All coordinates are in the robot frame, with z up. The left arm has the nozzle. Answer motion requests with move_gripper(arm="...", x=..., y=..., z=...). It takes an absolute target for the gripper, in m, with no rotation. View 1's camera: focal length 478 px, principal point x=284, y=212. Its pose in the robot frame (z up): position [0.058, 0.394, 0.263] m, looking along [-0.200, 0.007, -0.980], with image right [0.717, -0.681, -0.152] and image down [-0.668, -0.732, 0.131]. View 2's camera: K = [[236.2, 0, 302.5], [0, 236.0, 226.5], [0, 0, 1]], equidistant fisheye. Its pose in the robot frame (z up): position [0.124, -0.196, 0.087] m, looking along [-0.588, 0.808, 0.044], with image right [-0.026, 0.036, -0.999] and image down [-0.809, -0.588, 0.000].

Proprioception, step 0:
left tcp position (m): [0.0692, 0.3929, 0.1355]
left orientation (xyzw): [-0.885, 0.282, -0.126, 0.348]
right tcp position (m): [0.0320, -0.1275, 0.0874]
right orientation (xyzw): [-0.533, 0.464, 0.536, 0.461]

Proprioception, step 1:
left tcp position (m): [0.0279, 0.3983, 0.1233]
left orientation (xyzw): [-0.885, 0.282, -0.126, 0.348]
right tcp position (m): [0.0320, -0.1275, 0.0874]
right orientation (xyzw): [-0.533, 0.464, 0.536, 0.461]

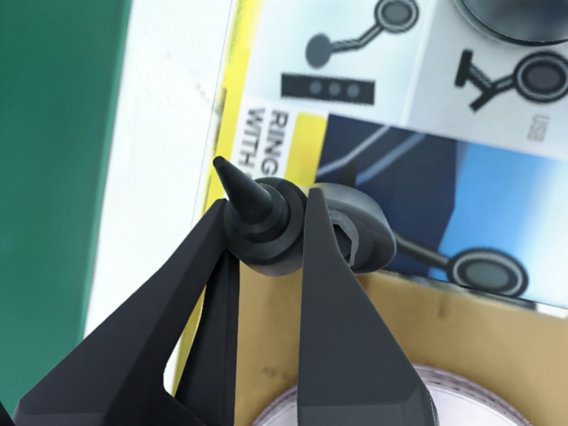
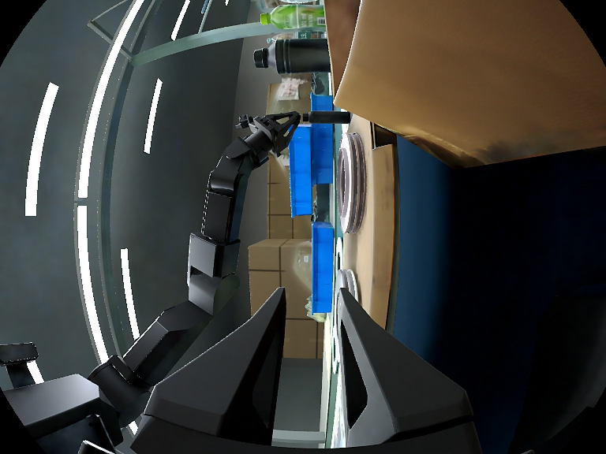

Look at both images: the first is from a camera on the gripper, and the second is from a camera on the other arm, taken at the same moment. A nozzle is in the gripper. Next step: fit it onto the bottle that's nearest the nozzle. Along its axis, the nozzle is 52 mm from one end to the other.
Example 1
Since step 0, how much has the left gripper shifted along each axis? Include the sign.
[-0.0413, 0.0054, -0.0122]
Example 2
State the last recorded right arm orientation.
[-0.533, 0.464, 0.536, 0.461]
